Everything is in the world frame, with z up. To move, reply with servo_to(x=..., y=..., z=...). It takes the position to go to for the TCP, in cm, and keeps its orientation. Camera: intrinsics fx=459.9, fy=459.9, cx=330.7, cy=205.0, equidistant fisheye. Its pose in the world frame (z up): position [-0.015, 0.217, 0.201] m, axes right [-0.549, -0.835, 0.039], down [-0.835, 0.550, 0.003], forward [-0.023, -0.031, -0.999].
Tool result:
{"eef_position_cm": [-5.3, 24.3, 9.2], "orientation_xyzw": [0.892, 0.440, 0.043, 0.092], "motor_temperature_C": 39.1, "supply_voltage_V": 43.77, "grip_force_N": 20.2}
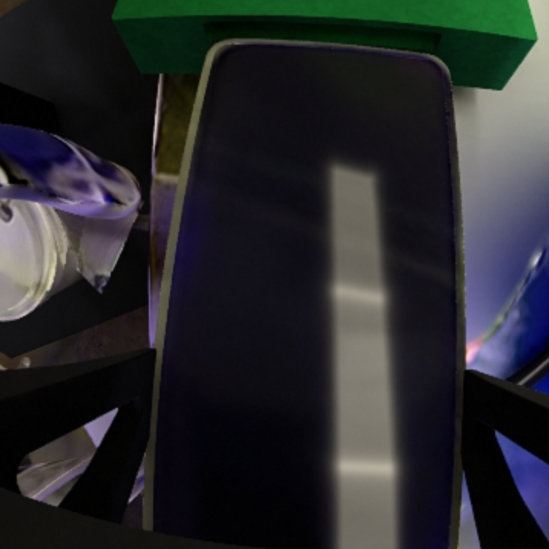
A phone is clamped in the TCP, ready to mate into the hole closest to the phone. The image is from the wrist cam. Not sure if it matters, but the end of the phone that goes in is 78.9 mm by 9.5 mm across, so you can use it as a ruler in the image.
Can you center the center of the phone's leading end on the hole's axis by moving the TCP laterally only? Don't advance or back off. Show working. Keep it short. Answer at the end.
Now at [-5.3, 24.3, 9.2]
Move by [0.2, 0.2, 0.2]
x: -5.3 + 0.2 = -5.1
y: 24.3 + 0.2 = 24.5
z: 9.2 + 0.2 = 9.4
Answer: servo_to(x=-5.1, y=24.5, z=9.4)
